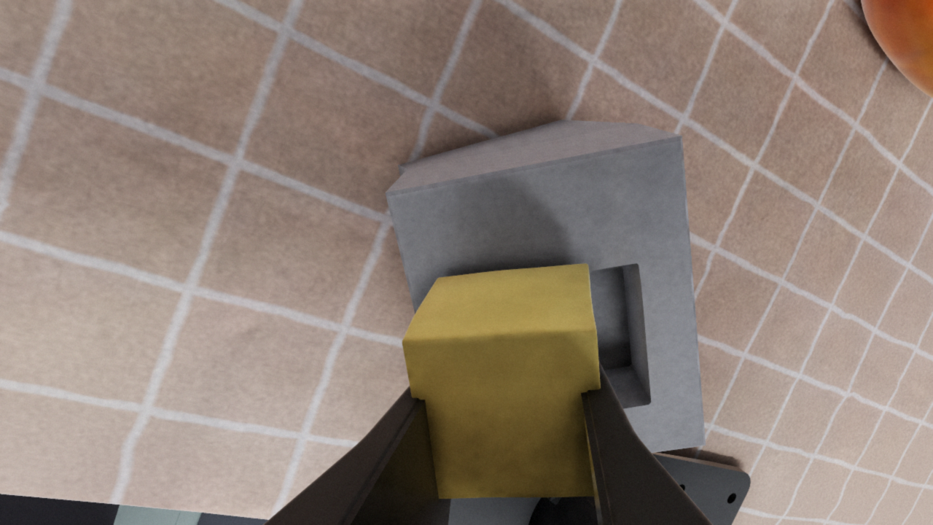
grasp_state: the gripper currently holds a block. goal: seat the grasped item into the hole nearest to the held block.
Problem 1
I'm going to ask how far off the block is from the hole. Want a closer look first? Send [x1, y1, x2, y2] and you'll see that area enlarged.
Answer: [220, 35, 710, 525]
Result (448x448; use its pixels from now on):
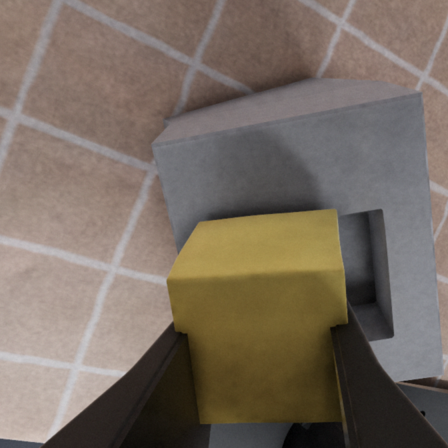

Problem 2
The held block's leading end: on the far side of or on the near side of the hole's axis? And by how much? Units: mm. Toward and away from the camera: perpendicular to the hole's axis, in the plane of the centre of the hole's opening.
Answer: 8.6 mm to the near side

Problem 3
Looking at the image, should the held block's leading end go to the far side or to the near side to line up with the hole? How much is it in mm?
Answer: 8.6 mm to the far side

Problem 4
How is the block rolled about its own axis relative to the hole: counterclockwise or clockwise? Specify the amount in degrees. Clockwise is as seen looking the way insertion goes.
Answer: 4° clockwise

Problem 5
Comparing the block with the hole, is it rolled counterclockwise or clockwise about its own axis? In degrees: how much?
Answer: 4° clockwise

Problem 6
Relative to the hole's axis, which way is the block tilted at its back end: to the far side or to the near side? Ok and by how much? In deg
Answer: 2° to the near side

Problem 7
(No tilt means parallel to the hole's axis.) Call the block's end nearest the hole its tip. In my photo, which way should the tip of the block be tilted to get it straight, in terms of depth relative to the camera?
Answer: Toward the camera

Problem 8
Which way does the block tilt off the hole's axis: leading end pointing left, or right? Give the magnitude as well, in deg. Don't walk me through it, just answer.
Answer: 5° right

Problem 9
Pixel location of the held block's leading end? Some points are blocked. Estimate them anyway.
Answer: (272, 278)

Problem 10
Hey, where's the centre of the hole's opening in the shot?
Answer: (317, 288)

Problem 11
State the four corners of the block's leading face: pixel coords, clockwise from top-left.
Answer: (196, 218), (336, 207), (345, 335), (215, 340)

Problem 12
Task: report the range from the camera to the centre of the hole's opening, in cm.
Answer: 14.2 cm

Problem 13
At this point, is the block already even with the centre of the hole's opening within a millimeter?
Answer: no

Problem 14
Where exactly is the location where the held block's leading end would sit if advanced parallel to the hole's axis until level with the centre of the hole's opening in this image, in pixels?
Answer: (271, 268)

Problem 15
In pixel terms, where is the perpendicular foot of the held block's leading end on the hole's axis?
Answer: (321, 299)
